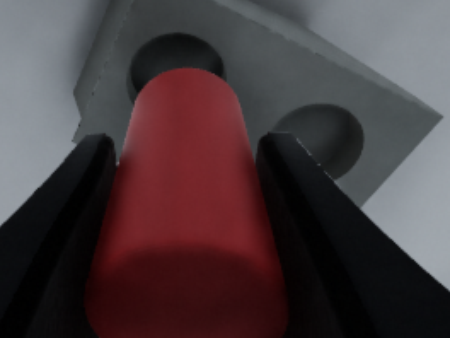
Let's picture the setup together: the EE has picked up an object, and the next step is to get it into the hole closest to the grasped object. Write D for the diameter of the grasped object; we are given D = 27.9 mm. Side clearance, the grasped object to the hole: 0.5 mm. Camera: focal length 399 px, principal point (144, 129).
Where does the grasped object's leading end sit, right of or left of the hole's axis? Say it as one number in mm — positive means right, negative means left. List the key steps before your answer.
Leading end at (186, 117), hole at (175, 83)
Gap along the axis ≈ 14.7 mm
Pushed straight in, it lands at (185, 96)
Its miss has a component of 9.4 px right
Scale that way ≈ 3.44 px/mm
Offset = 9.4 / 3.44 = 2.7 mm
Final answer: 2.7
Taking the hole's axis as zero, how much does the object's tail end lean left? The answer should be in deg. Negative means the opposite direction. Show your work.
Leading end at (186, 117)
50 mm back along its center line: (184, 268)
If it were straight, that would be at (192, 258)
The difference has a component of 7.7 px left
At about 6.68 px/mm, that's 7.7 / 6.68 = 1.2 mm
Its tail end leans asin(1.2 / 50) = 1° that way, so its leading end points right
Final answer: 1
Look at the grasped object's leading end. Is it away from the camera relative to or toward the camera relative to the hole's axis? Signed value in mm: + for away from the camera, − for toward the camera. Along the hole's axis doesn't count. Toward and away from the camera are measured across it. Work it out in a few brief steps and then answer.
Leading end at (186, 117), hole at (175, 83)
Gap along the axis ≈ 14.7 mm
Pushed straight in, it lands at (185, 96)
Its miss has a component of 13.7 px away from the camera
Scale that way ≈ 3.22 px/mm
Offset = 13.7 / 3.22 = 4.3 mm
Final answer: 4.3
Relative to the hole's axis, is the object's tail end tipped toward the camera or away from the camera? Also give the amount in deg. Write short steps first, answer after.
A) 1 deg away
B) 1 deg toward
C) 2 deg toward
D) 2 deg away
If it were straight, the object would be seen about 25° from end-on
It's seen about 27° from end-on
Its tail end leans 27 - 25 = 2° away from the camera, so its leading end points toward the camera
Final answer: D
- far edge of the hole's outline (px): (176, 128)
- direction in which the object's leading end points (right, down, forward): [0.10, -0.48, 0.87]
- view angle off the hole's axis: 20 deg
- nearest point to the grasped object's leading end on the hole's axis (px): (175, 102)
